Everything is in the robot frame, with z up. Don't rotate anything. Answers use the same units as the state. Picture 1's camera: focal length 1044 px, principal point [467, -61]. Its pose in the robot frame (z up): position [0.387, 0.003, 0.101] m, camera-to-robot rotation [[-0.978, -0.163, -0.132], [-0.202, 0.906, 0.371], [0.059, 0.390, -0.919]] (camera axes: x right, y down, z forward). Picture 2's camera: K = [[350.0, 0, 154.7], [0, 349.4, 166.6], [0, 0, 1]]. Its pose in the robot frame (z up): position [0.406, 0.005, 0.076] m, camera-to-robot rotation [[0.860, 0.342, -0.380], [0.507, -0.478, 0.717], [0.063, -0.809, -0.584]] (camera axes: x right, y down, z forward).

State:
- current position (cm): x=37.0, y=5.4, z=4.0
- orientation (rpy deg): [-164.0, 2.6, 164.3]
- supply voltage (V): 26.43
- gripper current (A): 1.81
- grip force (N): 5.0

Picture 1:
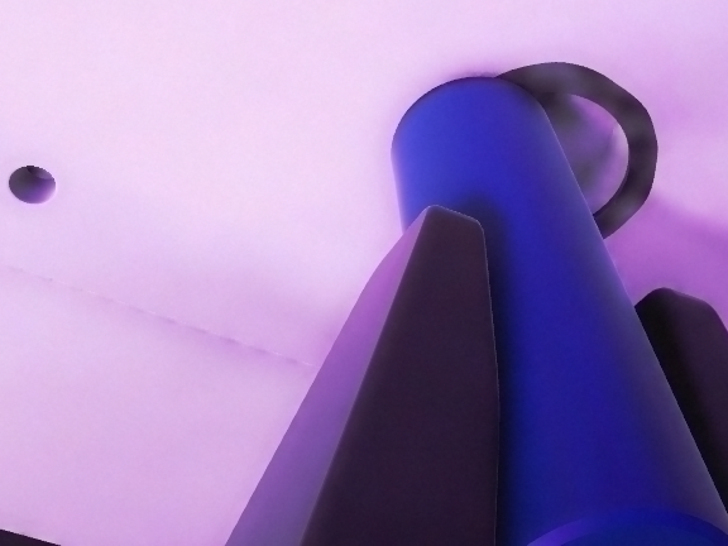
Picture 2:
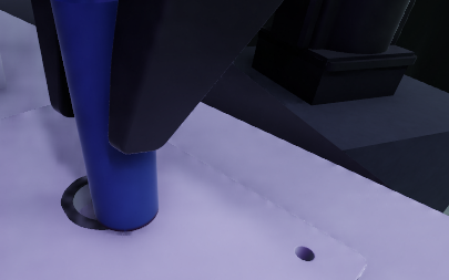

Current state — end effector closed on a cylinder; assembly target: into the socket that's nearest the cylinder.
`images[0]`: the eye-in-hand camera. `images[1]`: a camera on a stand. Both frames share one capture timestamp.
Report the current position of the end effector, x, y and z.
x=37.0, y=5.4, z=4.0
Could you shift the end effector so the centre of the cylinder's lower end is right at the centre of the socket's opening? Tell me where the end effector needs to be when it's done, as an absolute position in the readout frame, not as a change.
x=36.2, y=5.6, z=3.8
